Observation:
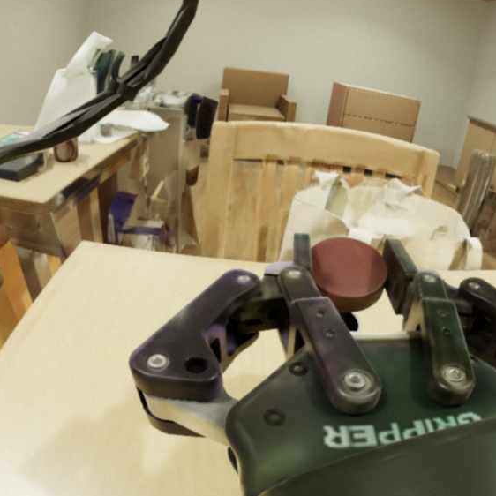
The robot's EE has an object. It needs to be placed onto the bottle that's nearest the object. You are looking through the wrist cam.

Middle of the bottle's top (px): (332, 321)
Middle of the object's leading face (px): (343, 279)
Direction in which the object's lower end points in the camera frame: [-0.10, 0.82, 0.56]
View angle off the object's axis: 42°
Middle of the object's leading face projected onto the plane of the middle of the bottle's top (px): (329, 329)
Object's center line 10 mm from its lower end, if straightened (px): (347, 262)
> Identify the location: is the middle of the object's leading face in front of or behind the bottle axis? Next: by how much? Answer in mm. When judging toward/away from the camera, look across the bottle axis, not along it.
7.8 mm in front
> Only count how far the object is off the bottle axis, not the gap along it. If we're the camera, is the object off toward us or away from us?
toward us
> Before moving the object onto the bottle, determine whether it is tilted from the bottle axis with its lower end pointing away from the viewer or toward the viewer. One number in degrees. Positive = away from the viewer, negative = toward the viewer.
14
